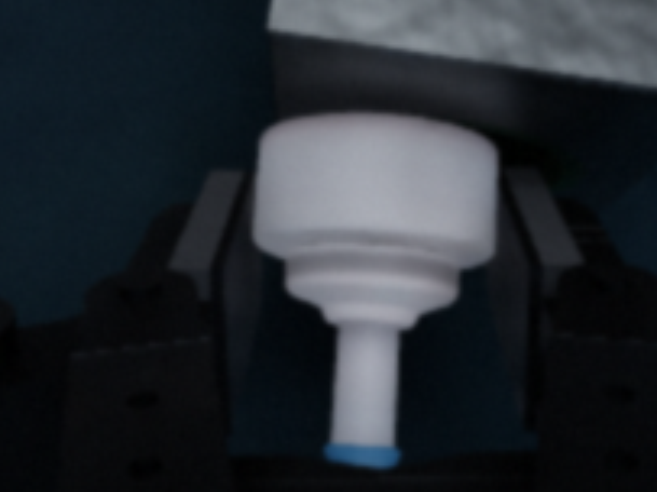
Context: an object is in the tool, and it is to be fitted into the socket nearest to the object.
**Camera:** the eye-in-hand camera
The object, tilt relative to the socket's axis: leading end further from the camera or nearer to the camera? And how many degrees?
nearer, 0.5°

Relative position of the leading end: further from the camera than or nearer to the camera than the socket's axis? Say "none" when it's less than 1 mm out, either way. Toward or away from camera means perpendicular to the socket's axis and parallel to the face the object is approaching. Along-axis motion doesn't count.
nearer

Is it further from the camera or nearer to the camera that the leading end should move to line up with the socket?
further

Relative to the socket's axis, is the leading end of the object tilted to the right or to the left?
left

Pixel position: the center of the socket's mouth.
(445, 161)

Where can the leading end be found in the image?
(378, 148)

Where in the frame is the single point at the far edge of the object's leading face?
(378, 178)

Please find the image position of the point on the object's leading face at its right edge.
(497, 154)

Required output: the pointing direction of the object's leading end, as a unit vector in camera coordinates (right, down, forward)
[0.05, -0.94, 0.34]

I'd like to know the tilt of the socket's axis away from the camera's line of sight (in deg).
73.8°

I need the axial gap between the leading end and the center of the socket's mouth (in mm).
2.0 mm

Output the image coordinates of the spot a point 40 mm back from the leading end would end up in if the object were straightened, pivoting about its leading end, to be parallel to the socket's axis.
(339, 430)

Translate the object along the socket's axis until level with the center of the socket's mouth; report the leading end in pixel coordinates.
(380, 135)
